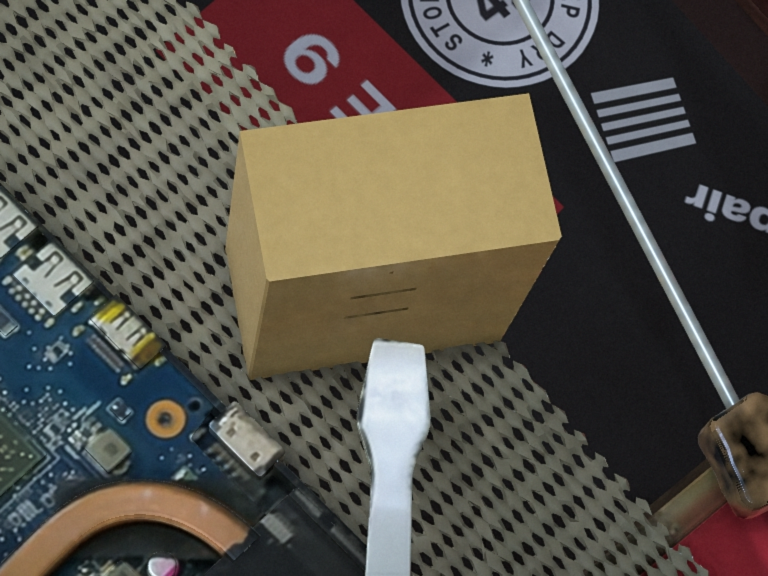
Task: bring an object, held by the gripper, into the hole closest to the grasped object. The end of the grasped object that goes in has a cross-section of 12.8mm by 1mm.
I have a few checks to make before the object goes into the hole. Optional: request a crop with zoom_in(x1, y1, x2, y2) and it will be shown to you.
zoom_in(300, 216, 660, 576)
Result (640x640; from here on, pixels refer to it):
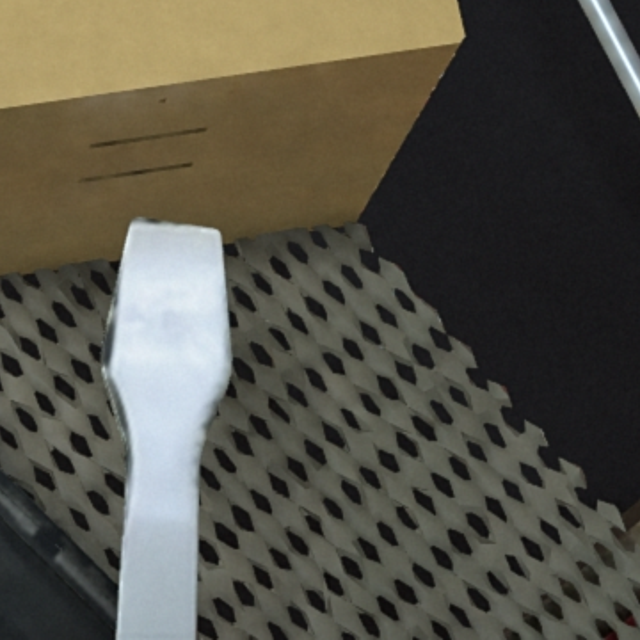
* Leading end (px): (174, 218)
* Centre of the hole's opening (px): (148, 137)
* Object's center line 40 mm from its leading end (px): (160, 582)
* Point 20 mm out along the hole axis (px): (182, 310)
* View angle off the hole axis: 73°
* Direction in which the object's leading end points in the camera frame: [0.04, -0.94, 0.33]
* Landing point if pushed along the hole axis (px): (156, 126)

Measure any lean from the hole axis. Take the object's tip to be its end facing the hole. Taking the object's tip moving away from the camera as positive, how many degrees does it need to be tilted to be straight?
-3°

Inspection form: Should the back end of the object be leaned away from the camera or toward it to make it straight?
The back end should be leaned 3° away from the camera.

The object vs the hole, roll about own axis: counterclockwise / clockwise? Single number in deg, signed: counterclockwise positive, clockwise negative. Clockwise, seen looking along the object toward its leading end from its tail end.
+9

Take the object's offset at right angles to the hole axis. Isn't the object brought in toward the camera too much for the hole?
Yes

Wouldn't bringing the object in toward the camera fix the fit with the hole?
No

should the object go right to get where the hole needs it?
no

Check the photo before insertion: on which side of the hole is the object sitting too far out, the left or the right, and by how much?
The right, 1.1 mm

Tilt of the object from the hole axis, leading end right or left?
Right

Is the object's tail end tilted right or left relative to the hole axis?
Left
